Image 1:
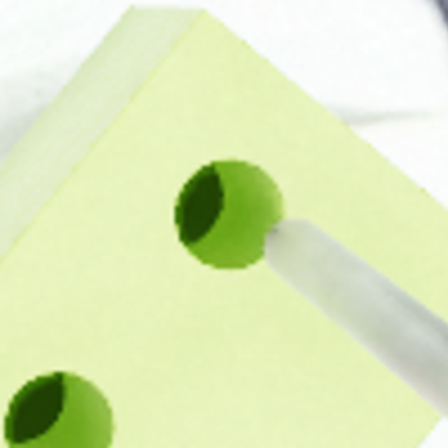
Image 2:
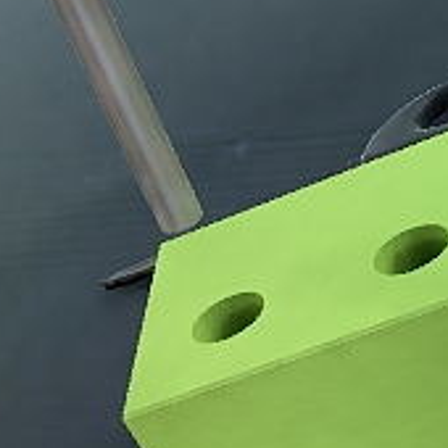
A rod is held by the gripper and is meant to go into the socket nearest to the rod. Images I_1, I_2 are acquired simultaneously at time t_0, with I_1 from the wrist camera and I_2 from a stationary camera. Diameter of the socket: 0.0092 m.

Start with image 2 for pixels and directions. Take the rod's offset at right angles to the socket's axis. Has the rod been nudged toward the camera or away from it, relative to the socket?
Away from it
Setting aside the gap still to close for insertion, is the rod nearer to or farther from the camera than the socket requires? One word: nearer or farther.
farther
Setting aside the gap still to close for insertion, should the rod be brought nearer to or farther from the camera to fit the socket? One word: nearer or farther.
nearer
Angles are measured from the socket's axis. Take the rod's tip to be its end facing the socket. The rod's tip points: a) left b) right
a
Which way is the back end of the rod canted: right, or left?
It's canted right.
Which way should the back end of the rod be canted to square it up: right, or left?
It should be canted left.
